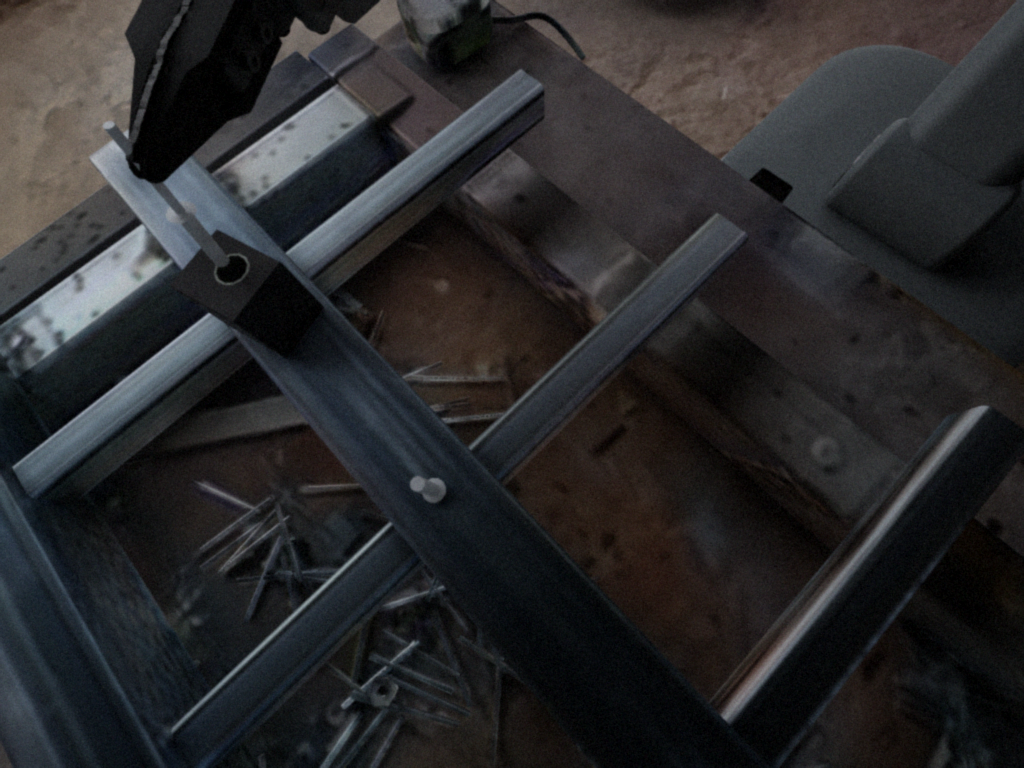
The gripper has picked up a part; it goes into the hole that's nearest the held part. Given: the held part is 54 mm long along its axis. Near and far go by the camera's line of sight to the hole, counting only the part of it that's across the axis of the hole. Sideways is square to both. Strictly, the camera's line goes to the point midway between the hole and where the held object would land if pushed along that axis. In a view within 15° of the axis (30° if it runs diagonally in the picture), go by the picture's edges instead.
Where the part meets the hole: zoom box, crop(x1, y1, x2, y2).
crop(140, 170, 270, 300)
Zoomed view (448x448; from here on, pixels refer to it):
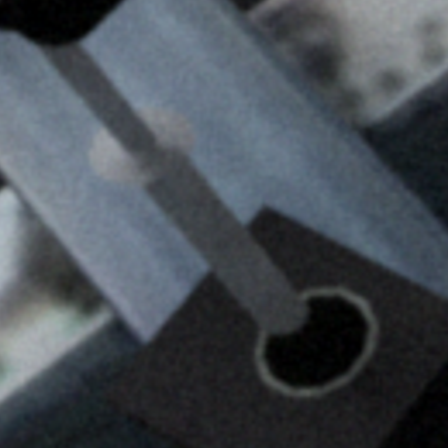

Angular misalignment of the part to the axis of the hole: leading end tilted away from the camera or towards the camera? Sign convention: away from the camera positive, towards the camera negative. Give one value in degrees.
1

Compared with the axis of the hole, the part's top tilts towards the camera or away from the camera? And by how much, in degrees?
1° towards

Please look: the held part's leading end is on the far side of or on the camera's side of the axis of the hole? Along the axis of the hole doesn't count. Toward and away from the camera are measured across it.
far side

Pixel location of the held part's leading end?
(284, 316)

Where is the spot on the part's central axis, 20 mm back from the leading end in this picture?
(170, 178)

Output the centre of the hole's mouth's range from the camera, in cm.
19.9 cm

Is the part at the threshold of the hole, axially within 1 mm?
yes

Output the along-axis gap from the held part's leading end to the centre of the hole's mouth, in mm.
0.9

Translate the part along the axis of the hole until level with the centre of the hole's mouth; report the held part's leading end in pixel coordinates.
(290, 321)

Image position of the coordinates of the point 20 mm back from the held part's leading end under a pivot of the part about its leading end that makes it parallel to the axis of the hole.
(142, 195)
